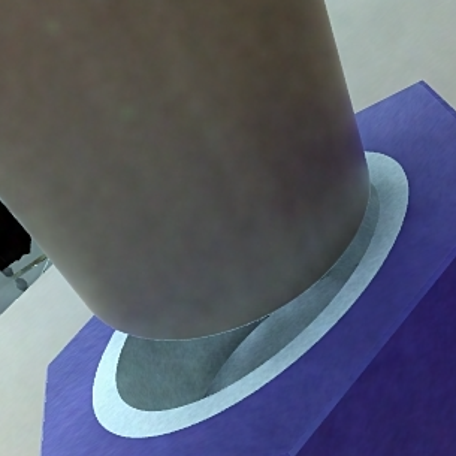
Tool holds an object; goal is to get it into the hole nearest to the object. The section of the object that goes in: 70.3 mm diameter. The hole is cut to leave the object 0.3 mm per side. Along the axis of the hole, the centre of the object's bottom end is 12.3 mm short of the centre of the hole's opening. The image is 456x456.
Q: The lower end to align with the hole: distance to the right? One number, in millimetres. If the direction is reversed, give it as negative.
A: -5.1
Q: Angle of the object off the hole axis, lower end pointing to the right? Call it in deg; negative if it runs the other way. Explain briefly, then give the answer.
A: Lower end at (221, 227)
50 mm back along its center line: (124, 34)
If it were straight, that would be at (66, 45)
The difference has a component of 49.4 px to the right
At about 5.27 px/mm, that's 49.4 / 5.27 = 9.4 mm
Its top leans asin(9.4 / 50) = 11° that way, so its lower end points to the left
Answer: -11
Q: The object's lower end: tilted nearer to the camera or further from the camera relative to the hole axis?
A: further
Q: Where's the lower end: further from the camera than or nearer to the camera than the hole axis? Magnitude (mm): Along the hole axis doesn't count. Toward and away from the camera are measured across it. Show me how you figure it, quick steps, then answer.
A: Lower end at (221, 227), hole at (240, 286)
Gap along the axis ≈ 12.3 mm
Pushed straight in, it lands at (255, 267)
Its miss has a component of 4.7 px further from the camera
Scale that way ≈ 1.81 px/mm
Offset = 4.7 / 1.81 = 2.6 mm
Answer: 2.6 mm further
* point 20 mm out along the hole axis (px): (183, 220)
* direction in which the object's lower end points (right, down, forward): [0.37, 0.66, 0.66]
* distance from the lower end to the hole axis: 5.8 mm
